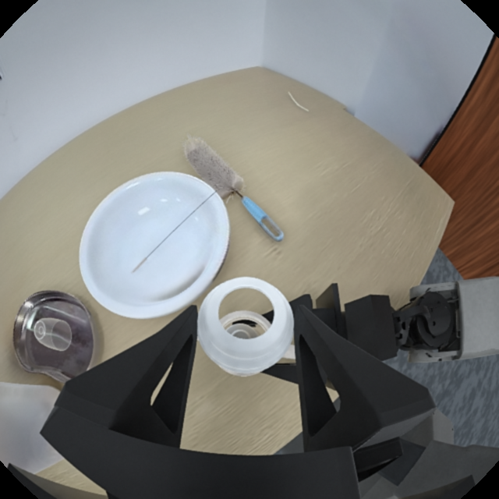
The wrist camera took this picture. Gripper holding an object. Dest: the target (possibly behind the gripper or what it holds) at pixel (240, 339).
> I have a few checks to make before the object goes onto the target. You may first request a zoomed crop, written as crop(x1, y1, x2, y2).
crop(170, 270, 310, 410)
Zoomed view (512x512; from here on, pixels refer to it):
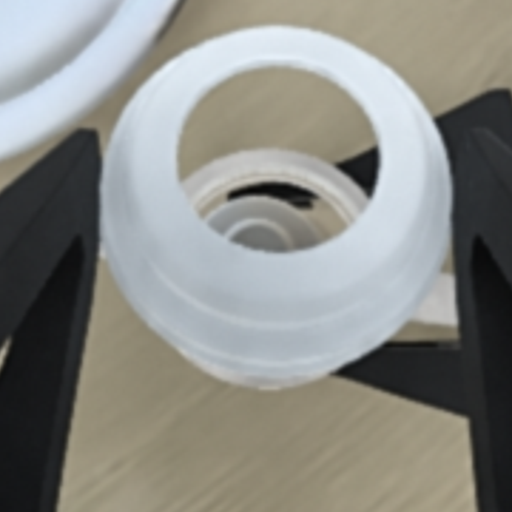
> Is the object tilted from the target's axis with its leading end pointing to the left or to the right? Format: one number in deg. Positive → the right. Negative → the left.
0.2
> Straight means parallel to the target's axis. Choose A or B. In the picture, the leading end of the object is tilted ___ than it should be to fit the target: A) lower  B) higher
A
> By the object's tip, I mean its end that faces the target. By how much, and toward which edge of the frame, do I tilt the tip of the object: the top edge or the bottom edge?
8.5° toward the top edge
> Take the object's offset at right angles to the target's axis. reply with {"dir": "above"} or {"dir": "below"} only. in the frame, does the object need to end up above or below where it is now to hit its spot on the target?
{"dir": "below"}
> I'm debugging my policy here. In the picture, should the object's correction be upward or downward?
Downward
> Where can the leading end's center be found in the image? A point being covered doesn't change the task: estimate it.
(275, 203)
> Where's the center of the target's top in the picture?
(257, 254)
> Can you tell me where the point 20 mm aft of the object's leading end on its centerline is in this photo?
(278, 161)
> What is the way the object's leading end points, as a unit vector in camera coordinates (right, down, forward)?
[-0.04, 0.57, 0.82]
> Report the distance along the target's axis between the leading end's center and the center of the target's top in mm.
Can't tell exactly from nearly end-on: roughly 0 to 12 mm. A side view would help.
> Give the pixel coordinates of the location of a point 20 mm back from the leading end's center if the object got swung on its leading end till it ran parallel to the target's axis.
(279, 184)
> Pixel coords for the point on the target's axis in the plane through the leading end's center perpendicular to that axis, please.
(257, 250)
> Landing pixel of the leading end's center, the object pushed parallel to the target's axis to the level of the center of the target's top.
(273, 211)
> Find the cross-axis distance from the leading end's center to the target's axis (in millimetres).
7 mm
